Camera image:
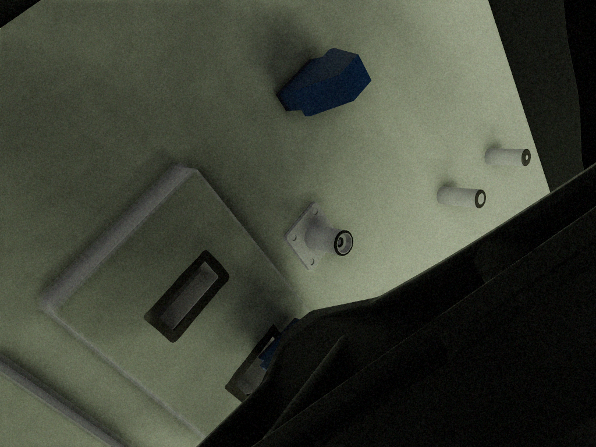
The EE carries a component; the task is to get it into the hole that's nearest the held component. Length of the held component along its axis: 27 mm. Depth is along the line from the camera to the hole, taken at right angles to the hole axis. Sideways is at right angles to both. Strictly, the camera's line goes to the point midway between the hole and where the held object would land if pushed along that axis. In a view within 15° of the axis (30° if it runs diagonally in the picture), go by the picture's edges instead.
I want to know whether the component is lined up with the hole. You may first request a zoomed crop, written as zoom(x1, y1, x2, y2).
zoom(190, 230, 380, 420)
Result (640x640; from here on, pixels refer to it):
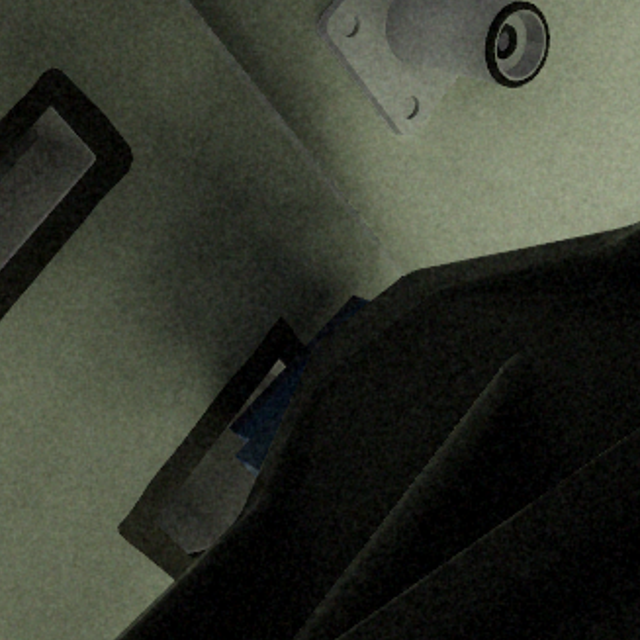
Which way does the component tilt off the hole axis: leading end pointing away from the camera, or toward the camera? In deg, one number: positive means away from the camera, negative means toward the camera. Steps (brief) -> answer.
Leading end at (320, 391)
10 mm back along its center line: (363, 411)
If it were straight, that would be at (391, 426)
The difference has a component of 27.0 px toward the camera
At about 8.17 px/mm, that's 27.0 / 8.17 = 3.3 mm
Its tail end leans asin(3.3 / 10) = 19° that way, so its leading end points away from the camera
Answer: 19
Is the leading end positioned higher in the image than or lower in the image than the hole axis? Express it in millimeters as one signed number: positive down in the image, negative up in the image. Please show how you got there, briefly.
Leading end at (320, 391), hole at (247, 467)
Gap along the axis ≈ 4.5 mm
Pushed straight in, it lands at (290, 376)
Its miss has a component of 100.5 px up in the image
Scale that way ≈ 11.08 px/mm
Offset = 100.5 / 11.08 = 9.1 mm
Answer: -9.1
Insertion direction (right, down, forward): [-0.64, -0.12, 0.76]
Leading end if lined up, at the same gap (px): (276, 484)
